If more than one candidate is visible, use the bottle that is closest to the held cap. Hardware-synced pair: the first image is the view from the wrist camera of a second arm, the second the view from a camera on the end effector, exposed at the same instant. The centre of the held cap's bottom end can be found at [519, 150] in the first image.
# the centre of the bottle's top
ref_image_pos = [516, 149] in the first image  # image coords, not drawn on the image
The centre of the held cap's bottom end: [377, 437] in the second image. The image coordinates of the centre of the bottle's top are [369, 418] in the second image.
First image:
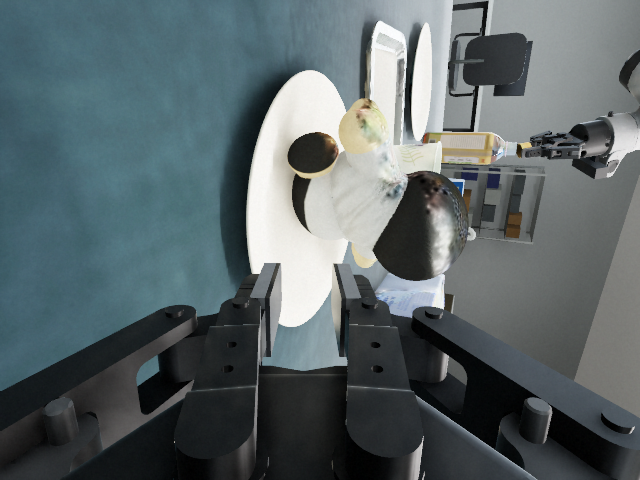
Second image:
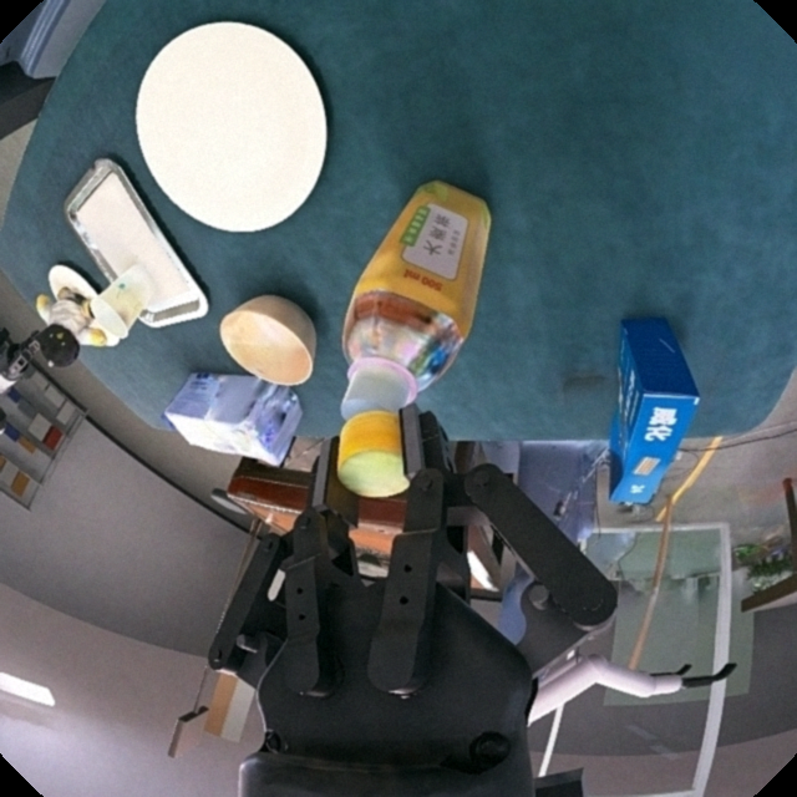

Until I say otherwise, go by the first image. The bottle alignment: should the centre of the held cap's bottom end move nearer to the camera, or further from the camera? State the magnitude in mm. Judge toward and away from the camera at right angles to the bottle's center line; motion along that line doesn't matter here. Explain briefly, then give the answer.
The first image: leading end at [519, 150], bottle at [516, 149]
The second image: leading end at [377, 437], bottle at [369, 418]
Let g be the gap along the axis, d the offset away from the first image's camera, and s the offset downward in the first image
s ≈ 3.7 mm
In the first image it looks 6.9 mm out along the axis: 1.0 g - 0.06 d = 6.9
In the second image it looks 6.4 mm across the axis (right is positive): 0.91 d + 0.42 s = 6.4
Solving: g = 7.2 mm, d = 5.3 mm
Answer: 5.3 mm nearer
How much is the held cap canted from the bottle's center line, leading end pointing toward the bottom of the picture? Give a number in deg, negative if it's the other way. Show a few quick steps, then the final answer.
Leading end at [519, 150]
10 mm back along its center line: [523, 150]
If it were straight, that would be at [524, 151]
The difference has a component of 0.9 px toward the top of the picture
At about 0.46 px/mm, that's 0.9 / 0.46 = 2.0 mm
Its back end leans asin(2.0 / 10) = 12° that way, so its leading end points toward the bottom of the picture
Answer: 12
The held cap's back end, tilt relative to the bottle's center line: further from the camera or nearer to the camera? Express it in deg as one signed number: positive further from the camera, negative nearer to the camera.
19
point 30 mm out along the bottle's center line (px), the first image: [531, 149]
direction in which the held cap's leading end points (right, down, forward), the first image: [-0.98, 0.14, 0.11]
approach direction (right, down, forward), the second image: [0.25, -0.78, 0.57]
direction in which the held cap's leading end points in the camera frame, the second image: [-0.04, -0.64, 0.76]
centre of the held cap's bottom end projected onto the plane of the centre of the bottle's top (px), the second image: [382, 424]
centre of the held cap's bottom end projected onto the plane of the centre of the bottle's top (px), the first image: [515, 150]
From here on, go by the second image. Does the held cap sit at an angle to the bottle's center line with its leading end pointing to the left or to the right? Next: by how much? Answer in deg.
13 deg left
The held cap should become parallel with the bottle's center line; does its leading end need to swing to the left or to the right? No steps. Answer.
right
